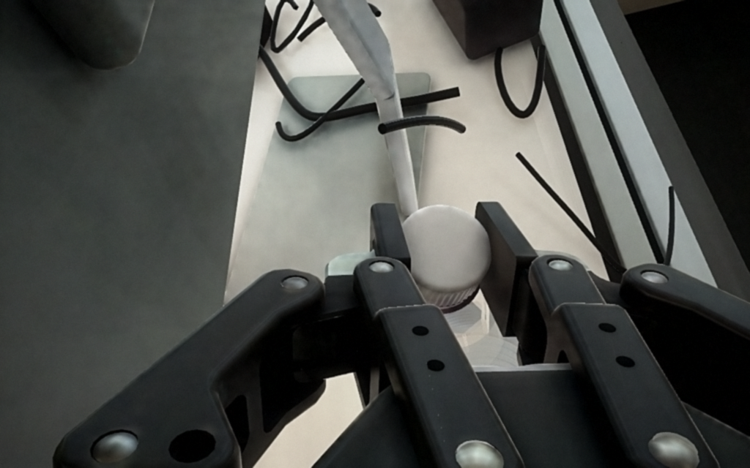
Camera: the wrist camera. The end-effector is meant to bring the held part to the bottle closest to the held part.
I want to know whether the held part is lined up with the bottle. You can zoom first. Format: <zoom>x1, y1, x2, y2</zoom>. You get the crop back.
<zoom>360, 190, 550, 380</zoom>
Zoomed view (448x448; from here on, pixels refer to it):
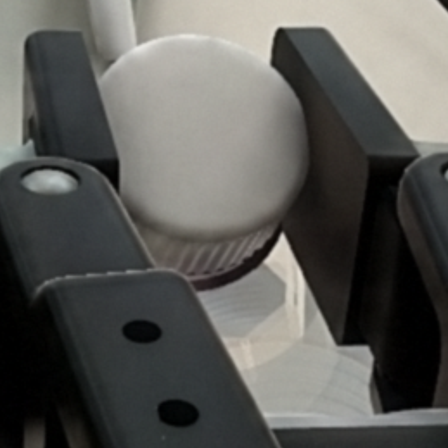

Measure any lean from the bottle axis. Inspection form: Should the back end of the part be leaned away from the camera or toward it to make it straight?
The back end should be leaned 9° away from the camera.

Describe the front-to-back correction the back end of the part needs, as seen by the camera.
Leaning away from the camera

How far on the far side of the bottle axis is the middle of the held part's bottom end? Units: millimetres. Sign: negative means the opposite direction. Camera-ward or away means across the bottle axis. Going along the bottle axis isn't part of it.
4.1

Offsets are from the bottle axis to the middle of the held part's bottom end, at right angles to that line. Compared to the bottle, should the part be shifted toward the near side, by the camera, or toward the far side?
Toward the near side, 4.1 mm.

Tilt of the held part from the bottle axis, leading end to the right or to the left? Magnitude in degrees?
16 deg left

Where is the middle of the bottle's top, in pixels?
(219, 274)

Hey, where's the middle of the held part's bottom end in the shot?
(174, 188)

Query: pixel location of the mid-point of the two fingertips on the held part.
(170, 99)

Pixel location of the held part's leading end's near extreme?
(199, 295)

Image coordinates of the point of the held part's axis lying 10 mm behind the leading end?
(189, 154)

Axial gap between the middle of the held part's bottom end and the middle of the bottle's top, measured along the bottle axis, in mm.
18.1 mm

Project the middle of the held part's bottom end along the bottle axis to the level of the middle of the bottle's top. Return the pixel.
(193, 252)
